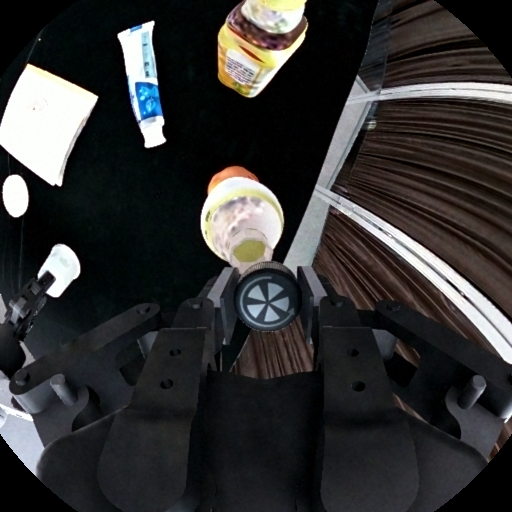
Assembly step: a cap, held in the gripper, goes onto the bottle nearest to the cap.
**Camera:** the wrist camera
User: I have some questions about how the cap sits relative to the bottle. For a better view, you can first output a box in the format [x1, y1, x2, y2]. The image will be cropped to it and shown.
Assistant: [200, 220, 330, 350]
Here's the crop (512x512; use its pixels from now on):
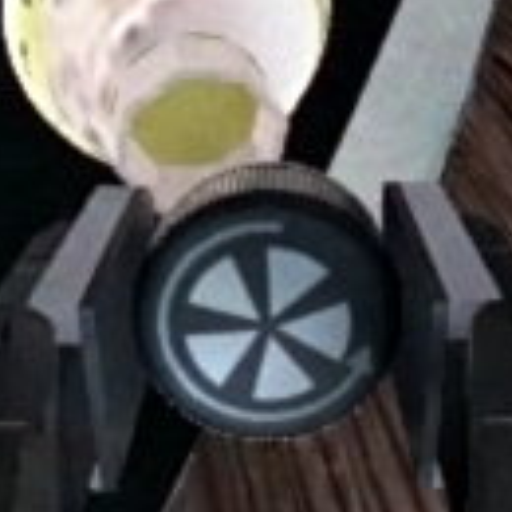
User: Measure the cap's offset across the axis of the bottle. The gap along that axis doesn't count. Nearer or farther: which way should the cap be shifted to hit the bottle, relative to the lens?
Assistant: Nearer
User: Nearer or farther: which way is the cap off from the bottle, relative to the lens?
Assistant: Farther
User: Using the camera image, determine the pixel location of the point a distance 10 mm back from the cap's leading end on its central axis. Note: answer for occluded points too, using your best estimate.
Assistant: x=267, y=307
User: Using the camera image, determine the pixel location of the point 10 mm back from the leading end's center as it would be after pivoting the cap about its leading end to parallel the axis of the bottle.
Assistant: x=284, y=329
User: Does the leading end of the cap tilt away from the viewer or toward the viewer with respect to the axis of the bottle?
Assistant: away
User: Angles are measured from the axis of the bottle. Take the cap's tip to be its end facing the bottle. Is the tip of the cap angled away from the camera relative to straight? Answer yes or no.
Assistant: yes
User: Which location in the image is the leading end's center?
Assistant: x=268, y=278
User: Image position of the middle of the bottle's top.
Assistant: x=201, y=147
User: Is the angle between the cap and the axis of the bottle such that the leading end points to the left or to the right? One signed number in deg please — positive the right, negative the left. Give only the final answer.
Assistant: 7
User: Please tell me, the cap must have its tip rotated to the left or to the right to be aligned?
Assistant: To the left.
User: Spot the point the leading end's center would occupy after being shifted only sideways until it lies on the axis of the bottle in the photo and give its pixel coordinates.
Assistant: x=223, y=230
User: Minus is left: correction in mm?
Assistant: -3.7 mm
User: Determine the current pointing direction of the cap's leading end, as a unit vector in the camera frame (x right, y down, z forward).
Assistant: [0.06, -0.18, 0.98]
